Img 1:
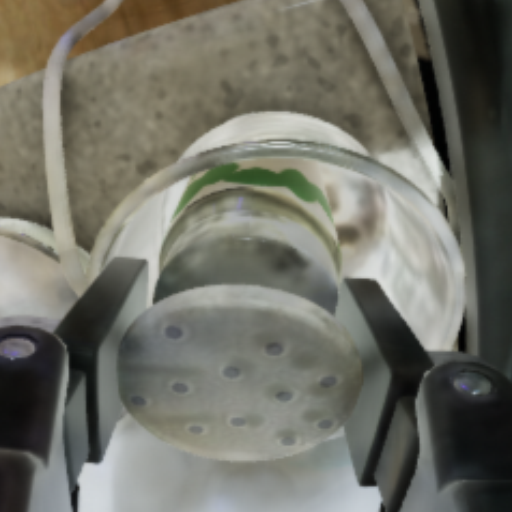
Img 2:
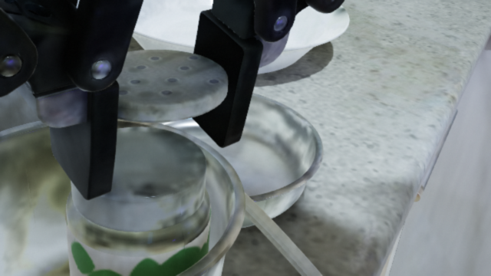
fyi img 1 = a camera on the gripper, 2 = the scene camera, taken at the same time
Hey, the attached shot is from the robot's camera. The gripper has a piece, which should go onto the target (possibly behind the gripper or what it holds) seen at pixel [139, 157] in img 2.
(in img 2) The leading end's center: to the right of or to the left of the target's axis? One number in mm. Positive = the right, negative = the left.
4.6
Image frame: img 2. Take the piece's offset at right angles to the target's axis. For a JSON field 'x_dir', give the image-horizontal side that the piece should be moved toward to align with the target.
left
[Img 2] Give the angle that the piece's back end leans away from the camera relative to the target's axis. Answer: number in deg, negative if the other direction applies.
1
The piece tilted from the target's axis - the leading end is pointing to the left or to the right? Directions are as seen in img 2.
Right
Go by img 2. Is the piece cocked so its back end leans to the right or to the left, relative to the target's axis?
Left
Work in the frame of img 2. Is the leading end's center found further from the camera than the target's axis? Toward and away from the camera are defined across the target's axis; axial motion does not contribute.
No
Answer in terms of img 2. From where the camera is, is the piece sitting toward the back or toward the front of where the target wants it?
front
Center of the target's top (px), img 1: [245, 318]
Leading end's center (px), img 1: [238, 375]
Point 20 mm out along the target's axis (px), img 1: [238, 383]
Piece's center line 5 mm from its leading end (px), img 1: [236, 398]
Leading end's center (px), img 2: [156, 90]
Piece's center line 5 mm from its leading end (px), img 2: [155, 74]
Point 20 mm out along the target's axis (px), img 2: [139, 99]
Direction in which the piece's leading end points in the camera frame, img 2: [-0.05, 0.87, 0.49]
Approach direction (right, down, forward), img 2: [-0.09, 0.86, 0.50]
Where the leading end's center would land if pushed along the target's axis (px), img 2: [155, 170]
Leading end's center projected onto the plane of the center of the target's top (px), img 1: [247, 287]
